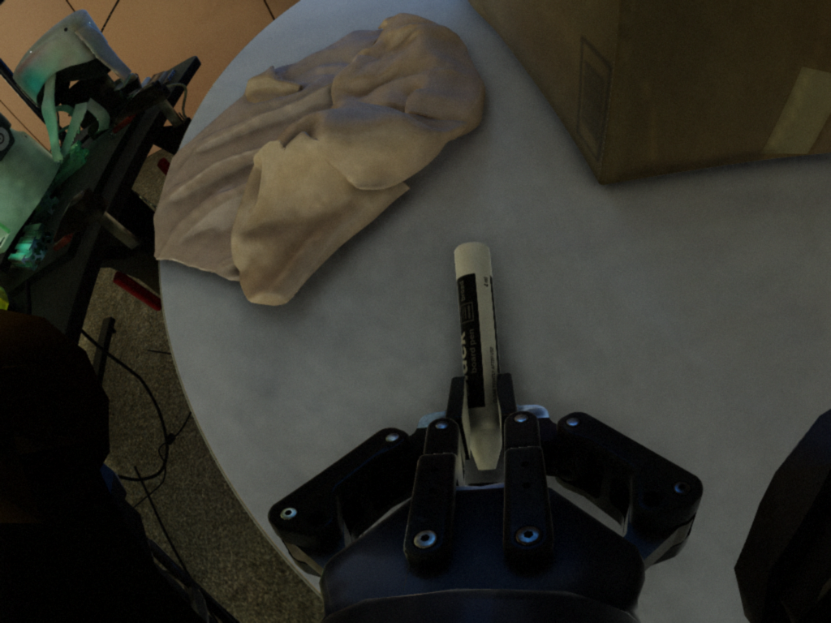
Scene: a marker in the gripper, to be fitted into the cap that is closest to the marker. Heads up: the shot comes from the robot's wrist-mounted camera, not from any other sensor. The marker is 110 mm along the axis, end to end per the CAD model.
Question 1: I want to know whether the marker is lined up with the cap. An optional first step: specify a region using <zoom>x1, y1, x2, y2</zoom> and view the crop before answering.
<zoom>420, 360, 550, 490</zoom>
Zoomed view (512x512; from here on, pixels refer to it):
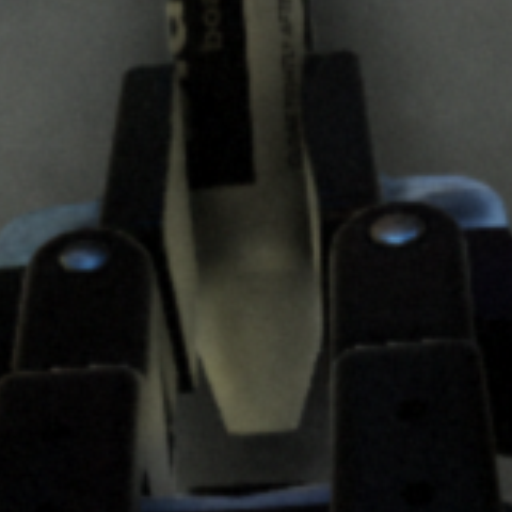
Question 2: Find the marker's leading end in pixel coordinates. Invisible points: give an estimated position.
[262, 430]
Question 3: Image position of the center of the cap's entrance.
[248, 488]
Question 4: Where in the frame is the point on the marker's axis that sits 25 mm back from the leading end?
[252, 219]
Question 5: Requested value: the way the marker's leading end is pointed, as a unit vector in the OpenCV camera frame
[0.03, 0.95, -0.32]
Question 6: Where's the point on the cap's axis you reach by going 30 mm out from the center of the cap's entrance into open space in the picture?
[239, 241]
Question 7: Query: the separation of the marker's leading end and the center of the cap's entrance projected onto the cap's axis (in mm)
7
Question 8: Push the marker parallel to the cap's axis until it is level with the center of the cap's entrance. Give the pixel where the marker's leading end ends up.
[264, 487]
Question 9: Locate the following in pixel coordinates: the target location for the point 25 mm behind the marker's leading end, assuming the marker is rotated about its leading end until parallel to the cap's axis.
[254, 223]
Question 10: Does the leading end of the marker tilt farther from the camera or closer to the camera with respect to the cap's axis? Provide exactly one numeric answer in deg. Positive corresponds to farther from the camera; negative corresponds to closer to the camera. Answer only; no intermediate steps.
+8
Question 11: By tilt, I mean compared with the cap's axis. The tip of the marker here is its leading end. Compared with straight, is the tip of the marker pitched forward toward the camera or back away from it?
The tip is pitched back away from the camera.
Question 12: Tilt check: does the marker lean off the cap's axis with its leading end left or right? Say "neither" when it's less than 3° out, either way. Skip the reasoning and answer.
neither
